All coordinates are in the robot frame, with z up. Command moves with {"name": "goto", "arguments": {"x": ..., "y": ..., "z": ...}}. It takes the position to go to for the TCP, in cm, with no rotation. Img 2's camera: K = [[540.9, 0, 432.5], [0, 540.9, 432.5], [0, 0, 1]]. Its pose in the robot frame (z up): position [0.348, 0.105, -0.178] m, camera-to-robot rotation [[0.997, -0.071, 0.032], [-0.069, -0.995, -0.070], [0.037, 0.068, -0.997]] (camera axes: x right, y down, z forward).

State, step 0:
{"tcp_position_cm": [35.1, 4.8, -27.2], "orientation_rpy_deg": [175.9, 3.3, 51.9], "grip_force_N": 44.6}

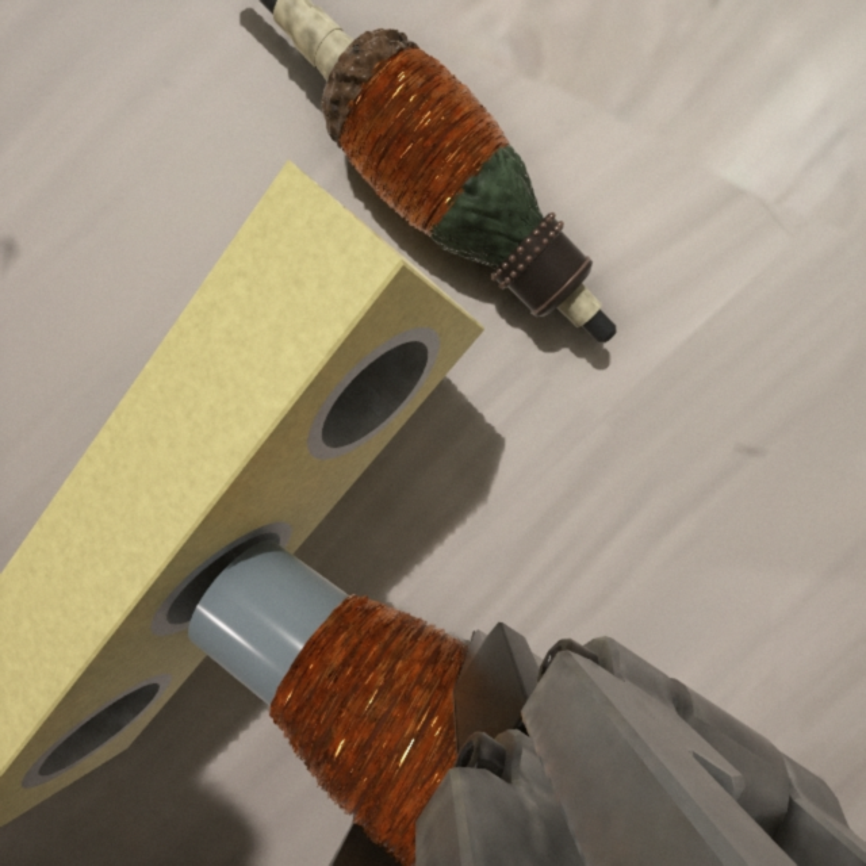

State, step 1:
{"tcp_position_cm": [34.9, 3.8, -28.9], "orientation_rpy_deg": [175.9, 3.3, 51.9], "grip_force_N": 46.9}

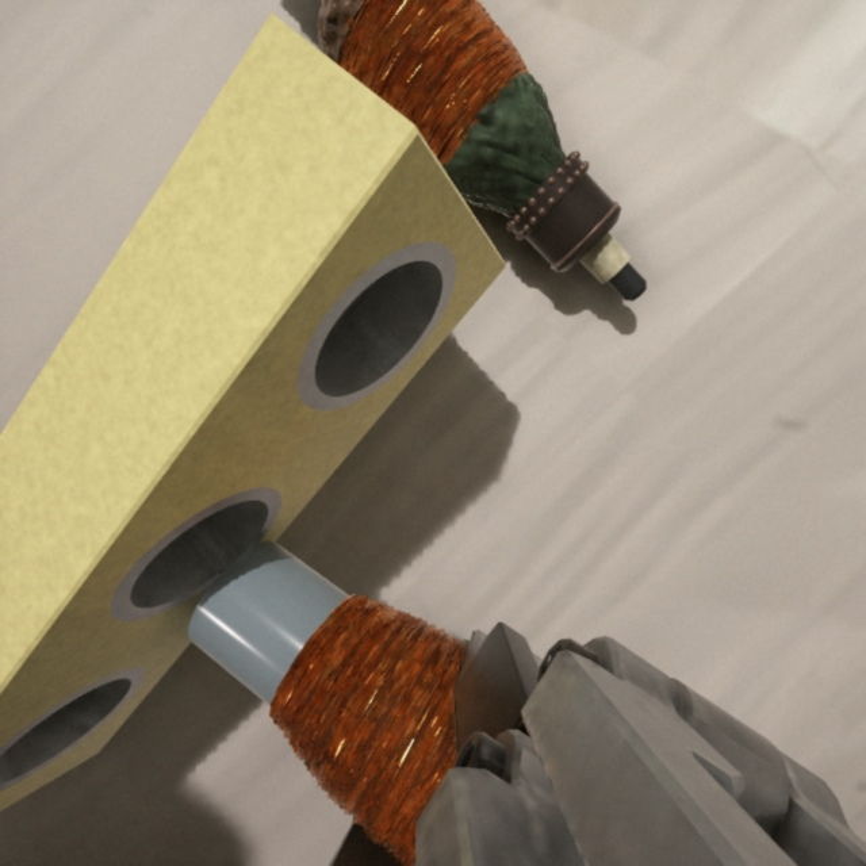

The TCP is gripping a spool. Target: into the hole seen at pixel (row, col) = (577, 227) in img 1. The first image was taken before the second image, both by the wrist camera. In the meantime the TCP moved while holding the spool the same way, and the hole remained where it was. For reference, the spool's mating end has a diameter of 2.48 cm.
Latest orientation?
[175.9, 3.3, 51.9]
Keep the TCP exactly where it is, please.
{"name": "goto", "arguments": {"x": 34.9, "y": 3.8, "z": -28.9}}
